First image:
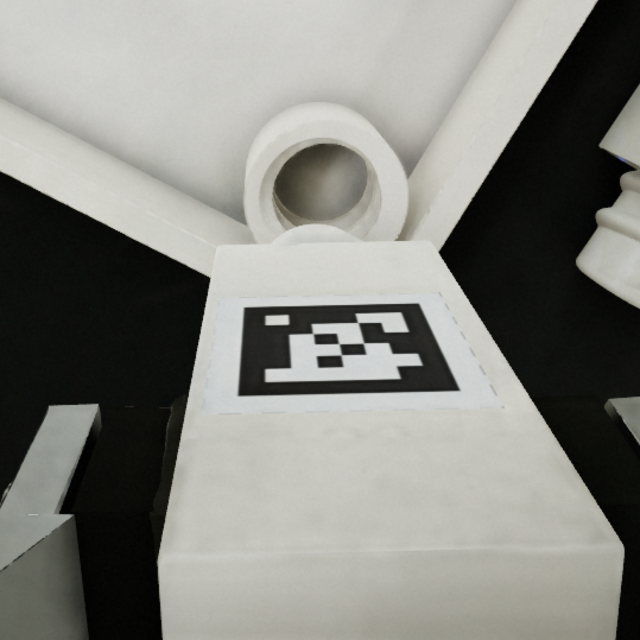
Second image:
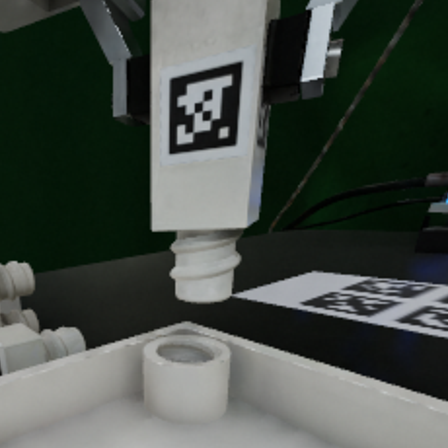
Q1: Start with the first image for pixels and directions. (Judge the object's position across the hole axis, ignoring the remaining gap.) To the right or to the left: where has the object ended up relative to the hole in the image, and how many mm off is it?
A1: To the left, 5 mm
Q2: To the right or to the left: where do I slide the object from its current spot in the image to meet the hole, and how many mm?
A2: To the right, 5 mm
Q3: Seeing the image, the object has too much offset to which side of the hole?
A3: The left
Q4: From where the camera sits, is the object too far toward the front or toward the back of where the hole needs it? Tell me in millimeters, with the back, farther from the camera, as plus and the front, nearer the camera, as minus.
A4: +8 mm
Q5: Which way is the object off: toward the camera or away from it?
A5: Away from the camera, 8 mm.
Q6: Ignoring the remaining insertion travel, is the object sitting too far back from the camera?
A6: Yes.
